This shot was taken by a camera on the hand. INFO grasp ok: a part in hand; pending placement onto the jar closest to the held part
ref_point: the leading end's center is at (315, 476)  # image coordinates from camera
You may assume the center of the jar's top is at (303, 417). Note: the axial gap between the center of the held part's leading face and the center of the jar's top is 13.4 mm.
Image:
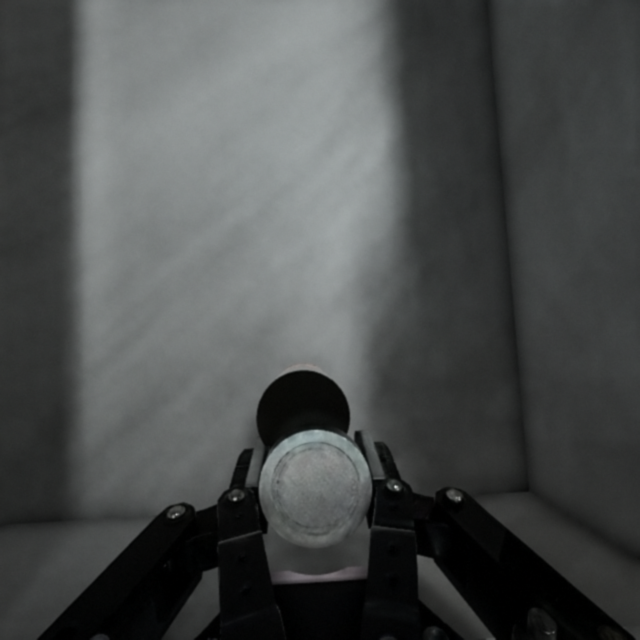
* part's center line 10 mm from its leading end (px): (315, 485)
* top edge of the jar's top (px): (303, 369)
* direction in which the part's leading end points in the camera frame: [-0.03, 0.09, 1.00]
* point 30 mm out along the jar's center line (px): (303, 433)
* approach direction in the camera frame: [-0.05, 0.08, 1.00]
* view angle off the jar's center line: 10.0°
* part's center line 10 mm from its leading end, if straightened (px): (316, 486)
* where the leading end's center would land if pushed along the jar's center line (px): (314, 465)
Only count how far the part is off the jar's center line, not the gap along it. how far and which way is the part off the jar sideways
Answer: 4.5 mm right
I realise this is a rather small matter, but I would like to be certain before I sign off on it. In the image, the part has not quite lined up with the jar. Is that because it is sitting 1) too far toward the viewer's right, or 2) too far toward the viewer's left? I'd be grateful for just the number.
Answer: 1
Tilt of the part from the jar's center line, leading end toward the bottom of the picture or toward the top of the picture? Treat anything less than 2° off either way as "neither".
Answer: neither
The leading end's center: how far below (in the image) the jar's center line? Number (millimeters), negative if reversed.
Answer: 20.2
